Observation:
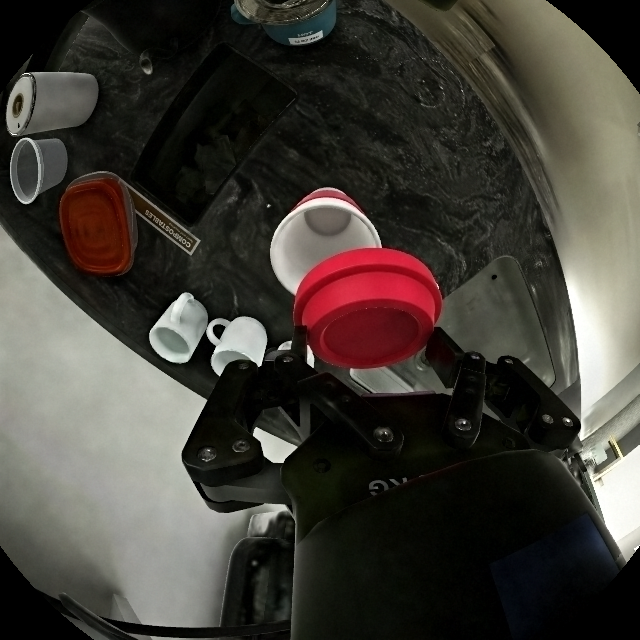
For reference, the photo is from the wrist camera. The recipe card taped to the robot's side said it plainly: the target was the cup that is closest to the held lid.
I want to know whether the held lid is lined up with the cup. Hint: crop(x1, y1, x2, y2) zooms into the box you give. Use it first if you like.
crop(170, 150, 490, 470)
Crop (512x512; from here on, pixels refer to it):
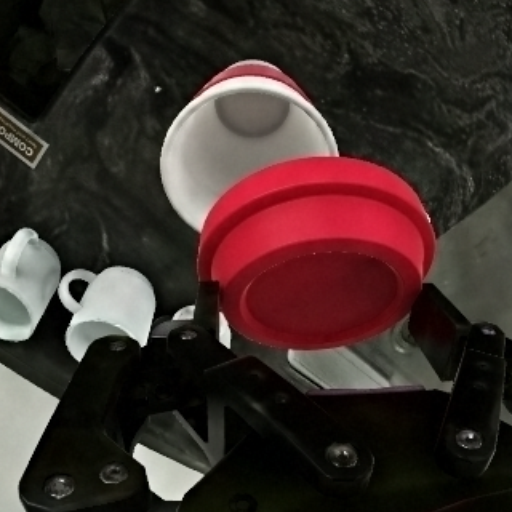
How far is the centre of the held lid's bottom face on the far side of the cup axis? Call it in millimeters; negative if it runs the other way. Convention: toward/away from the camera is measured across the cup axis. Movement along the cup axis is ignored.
14.9
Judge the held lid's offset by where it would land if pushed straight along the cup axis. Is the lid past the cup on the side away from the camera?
Yes
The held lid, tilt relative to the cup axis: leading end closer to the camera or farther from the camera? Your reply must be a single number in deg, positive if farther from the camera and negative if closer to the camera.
-17
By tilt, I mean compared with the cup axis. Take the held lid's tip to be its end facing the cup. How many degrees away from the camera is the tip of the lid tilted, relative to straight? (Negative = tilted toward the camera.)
-17°
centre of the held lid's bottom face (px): (314, 245)
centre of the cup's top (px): (249, 173)
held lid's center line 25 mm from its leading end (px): (322, 295)
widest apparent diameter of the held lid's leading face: 225 px
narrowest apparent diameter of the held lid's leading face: 149 px
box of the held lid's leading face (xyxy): [200, 155, 424, 306]
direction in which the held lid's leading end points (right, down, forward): [0.00, -0.80, 0.60]
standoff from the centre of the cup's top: 47.5 mm
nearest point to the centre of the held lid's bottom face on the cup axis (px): (247, 219)
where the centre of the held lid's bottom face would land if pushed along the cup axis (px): (304, 195)
